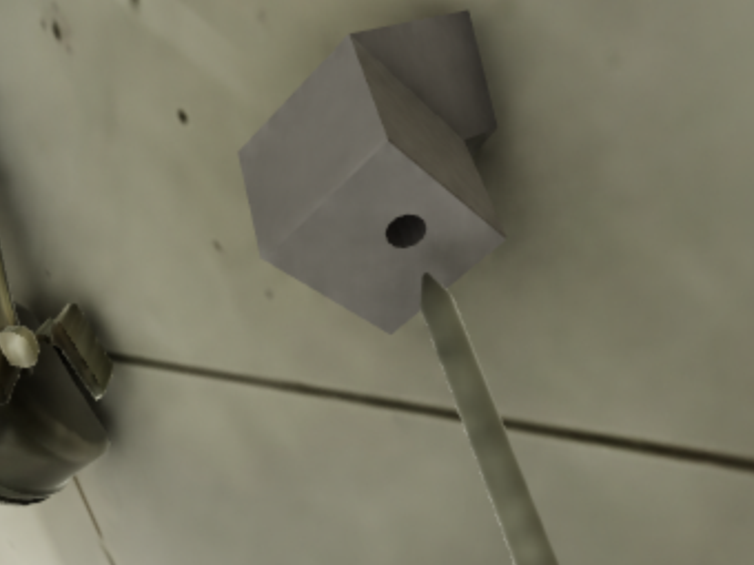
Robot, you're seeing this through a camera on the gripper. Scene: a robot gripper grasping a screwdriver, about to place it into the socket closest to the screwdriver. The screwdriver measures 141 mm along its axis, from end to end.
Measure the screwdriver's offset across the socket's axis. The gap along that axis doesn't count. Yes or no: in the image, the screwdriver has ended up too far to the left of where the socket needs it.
No

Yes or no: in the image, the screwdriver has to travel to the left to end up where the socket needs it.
Yes

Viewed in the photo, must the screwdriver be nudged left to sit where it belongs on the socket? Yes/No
Yes

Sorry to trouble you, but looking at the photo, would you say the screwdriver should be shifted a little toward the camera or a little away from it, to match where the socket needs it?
toward

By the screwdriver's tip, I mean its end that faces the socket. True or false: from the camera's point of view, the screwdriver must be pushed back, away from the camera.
False

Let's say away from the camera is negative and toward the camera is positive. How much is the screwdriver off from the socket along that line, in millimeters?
-3.2 mm
